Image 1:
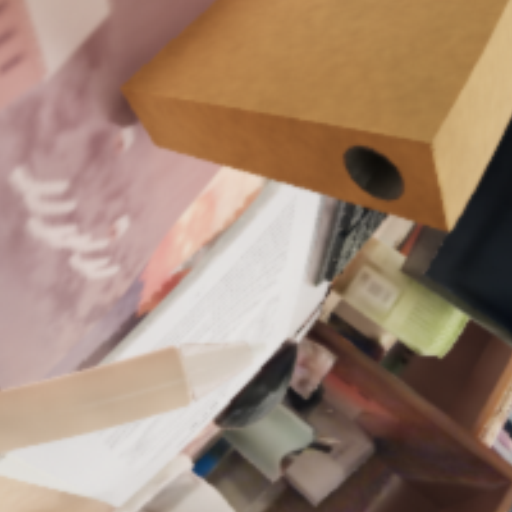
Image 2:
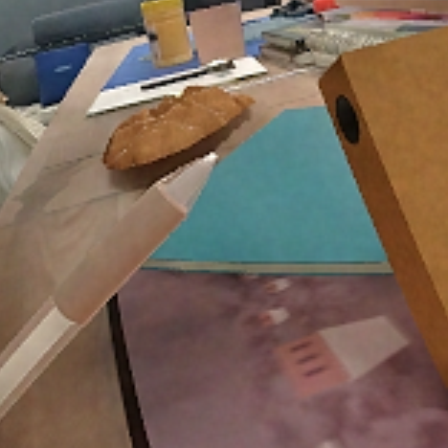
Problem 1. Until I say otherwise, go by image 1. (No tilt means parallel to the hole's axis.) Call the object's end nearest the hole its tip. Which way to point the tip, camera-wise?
Away from the camera.
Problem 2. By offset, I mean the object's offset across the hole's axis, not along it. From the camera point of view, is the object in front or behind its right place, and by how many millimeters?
Behind, 3.8 mm
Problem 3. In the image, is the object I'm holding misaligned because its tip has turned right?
Yes
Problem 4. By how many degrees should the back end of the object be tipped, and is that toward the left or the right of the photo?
30°, toward the right.
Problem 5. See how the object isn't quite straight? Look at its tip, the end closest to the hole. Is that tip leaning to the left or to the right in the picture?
Right
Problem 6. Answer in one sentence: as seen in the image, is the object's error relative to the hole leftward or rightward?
Its error is rightward.
